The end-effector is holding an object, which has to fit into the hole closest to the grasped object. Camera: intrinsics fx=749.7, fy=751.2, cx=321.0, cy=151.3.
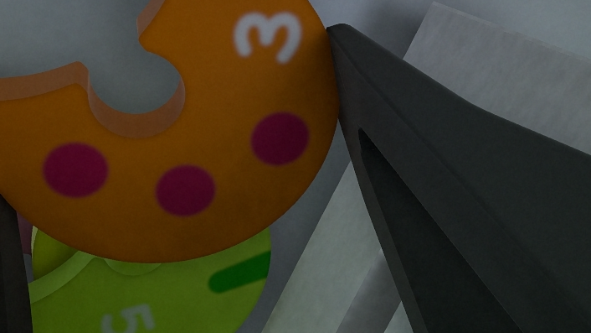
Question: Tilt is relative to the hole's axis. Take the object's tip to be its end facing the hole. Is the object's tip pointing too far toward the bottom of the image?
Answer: Yes

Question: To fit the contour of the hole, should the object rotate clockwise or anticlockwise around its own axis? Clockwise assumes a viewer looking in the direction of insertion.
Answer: Anticlockwise

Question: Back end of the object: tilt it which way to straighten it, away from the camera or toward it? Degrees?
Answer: Toward the camera, 9°

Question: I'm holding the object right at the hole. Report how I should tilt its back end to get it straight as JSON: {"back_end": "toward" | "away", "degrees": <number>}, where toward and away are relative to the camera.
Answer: {"back_end": "toward", "degrees": 9}

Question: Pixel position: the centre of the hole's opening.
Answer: [413, 231]

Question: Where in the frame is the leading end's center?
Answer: [287, 192]

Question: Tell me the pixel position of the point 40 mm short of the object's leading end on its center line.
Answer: [69, 33]

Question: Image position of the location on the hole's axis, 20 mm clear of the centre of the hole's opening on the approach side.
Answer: [337, 208]

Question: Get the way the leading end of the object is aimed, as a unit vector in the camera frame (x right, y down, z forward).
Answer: [0.69, 0.54, 0.49]

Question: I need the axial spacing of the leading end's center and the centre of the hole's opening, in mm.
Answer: 31.3 mm

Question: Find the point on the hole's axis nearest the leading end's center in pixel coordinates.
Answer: [287, 192]

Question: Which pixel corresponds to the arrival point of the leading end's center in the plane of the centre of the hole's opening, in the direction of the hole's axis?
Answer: [413, 231]

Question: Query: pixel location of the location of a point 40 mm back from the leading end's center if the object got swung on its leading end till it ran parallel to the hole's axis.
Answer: [42, 116]
